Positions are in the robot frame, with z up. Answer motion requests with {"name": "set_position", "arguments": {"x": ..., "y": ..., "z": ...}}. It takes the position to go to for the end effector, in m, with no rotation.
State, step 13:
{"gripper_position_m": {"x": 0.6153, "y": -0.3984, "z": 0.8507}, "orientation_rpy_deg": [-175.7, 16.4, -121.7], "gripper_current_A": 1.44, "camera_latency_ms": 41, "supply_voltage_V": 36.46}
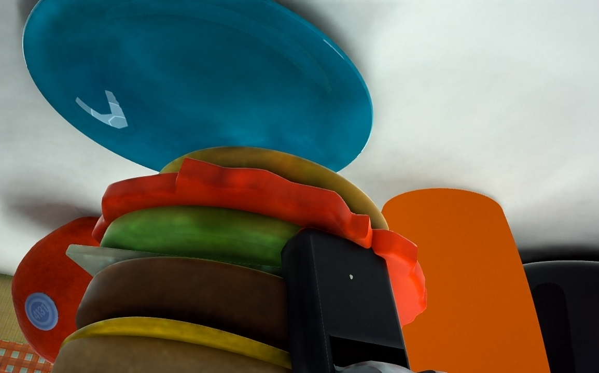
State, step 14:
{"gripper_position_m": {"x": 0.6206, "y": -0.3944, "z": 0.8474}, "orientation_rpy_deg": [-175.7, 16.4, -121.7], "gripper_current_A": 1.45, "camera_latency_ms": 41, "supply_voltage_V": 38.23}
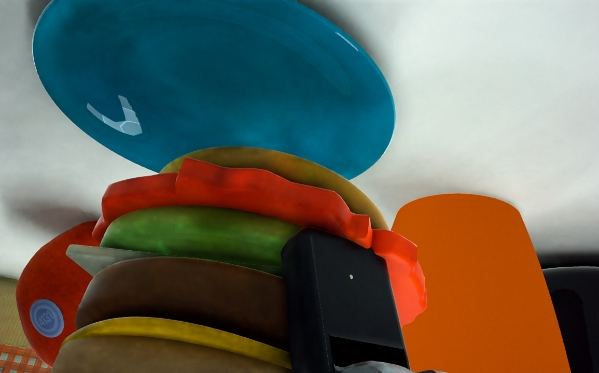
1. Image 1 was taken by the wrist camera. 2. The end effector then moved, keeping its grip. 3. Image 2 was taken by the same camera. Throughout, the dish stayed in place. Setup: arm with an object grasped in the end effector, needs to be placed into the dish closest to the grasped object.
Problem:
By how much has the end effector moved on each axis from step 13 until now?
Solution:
{"x": 0.0053, "y": 0.0040, "z": -0.0033}

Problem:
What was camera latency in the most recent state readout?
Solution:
41 ms

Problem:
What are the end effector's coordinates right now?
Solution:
{"x": 0.6206, "y": -0.3944, "z": 0.8474}
